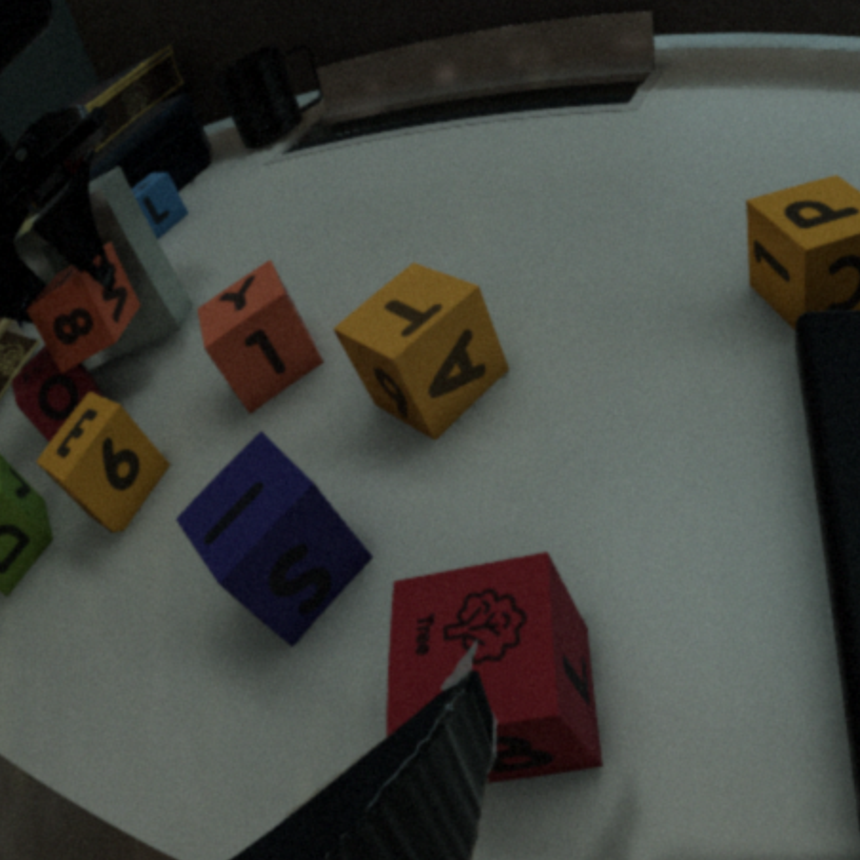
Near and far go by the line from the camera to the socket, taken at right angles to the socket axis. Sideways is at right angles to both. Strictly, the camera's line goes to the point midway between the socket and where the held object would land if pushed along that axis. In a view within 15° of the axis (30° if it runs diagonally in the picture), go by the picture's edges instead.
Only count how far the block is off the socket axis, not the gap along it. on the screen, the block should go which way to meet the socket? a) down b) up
b
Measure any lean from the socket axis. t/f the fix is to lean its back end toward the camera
false
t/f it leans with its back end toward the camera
true
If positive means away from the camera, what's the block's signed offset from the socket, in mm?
-8.6 mm
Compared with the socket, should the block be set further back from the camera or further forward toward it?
Further back
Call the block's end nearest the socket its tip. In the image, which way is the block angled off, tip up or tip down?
Tip down
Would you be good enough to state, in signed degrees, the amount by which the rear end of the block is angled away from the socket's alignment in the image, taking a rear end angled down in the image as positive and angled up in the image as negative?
-4°
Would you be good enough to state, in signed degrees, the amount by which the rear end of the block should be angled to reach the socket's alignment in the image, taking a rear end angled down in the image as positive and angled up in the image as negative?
+4°
